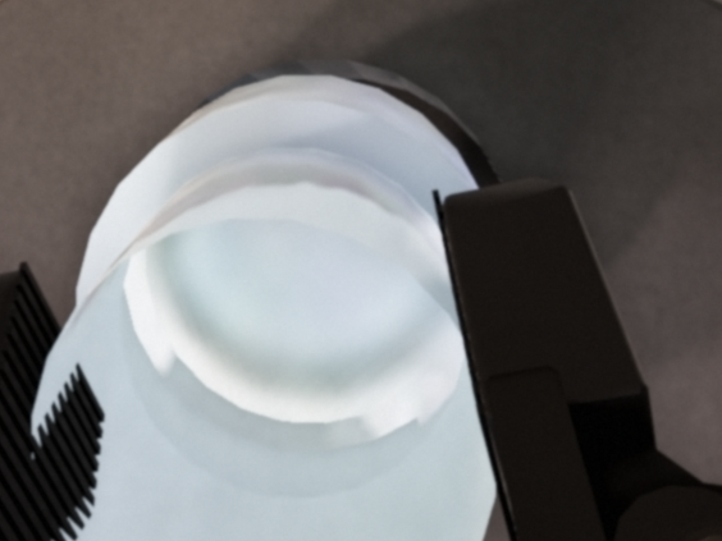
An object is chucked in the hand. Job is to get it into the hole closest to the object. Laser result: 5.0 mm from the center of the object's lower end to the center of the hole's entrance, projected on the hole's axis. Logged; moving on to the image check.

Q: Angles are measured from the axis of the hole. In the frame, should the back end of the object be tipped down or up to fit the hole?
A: up
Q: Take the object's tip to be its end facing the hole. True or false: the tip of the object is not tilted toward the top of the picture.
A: False
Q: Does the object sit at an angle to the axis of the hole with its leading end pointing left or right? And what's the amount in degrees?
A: 6° left
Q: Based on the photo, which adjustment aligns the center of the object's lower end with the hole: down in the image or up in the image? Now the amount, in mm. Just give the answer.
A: 0 mm
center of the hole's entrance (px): (313, 260)
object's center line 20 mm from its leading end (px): (289, 325)
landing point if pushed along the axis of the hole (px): (314, 257)
